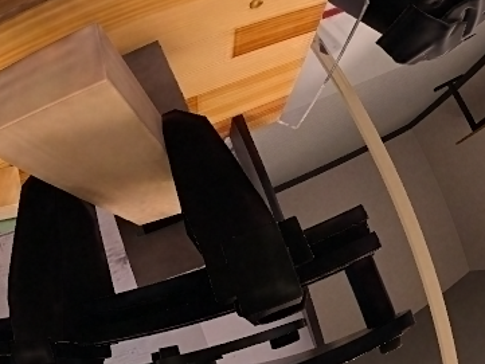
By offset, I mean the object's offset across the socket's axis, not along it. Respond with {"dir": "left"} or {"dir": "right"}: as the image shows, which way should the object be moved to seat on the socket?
{"dir": "left"}

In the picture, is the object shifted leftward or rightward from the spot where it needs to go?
It's shifted rightward.

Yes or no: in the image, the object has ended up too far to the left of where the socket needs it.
No

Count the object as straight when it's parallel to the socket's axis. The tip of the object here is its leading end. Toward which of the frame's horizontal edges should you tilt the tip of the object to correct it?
Toward the top edge

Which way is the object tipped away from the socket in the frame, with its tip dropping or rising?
dropping

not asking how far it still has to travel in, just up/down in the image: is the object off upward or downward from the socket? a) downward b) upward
b

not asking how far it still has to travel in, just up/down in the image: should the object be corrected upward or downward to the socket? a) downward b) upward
a

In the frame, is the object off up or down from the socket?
up

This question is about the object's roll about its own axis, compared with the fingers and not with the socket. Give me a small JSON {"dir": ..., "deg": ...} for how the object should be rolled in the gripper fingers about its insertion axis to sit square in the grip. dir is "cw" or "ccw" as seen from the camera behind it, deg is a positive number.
{"dir": "ccw", "deg": 3}

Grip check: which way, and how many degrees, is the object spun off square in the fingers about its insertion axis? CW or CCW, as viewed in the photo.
CW 3°

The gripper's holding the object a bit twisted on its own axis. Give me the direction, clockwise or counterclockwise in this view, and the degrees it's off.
Clockwise, 3°

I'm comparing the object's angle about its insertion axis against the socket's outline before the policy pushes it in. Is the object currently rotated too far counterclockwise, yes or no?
No.

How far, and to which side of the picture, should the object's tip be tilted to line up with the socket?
4° to the left
